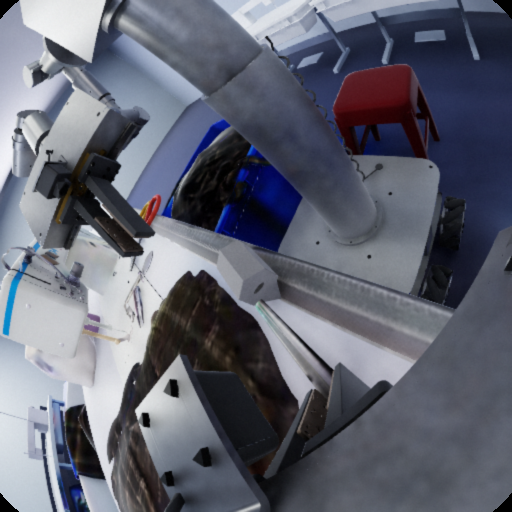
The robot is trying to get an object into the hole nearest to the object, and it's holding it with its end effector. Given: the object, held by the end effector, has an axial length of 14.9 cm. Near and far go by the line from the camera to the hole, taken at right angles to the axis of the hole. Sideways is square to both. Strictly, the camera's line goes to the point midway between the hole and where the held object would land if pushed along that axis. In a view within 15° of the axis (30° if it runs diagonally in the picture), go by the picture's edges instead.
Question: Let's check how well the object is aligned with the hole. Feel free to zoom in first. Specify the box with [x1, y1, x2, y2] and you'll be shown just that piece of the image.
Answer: [230, 250, 330, 350]
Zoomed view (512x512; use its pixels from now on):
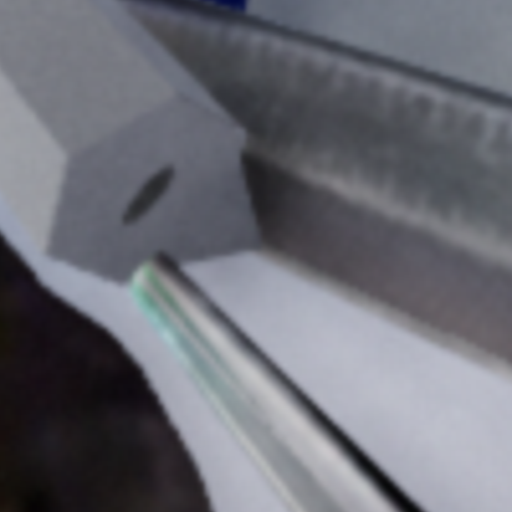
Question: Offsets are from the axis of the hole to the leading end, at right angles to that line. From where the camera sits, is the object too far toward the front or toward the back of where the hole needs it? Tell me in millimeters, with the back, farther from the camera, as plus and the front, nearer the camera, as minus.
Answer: +2.7 mm
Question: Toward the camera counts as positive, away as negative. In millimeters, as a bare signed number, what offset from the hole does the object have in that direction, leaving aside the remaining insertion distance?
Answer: -2.7
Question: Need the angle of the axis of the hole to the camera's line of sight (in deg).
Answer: 49°
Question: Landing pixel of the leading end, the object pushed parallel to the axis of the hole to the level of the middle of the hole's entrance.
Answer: [117, 236]
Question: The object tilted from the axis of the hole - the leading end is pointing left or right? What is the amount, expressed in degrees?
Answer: Left, 1°
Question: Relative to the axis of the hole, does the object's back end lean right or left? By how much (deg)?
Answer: Right, 1°
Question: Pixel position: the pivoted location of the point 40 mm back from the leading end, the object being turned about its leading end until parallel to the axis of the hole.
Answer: [302, 470]
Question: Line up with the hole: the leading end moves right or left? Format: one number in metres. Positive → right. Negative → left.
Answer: 0.0071
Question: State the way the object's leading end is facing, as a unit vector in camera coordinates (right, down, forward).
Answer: [-0.52, -0.51, 0.69]
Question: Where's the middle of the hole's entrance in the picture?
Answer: [148, 195]
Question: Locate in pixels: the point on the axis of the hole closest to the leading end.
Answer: [174, 226]
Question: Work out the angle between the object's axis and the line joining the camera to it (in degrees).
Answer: 55°
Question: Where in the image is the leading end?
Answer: [142, 267]
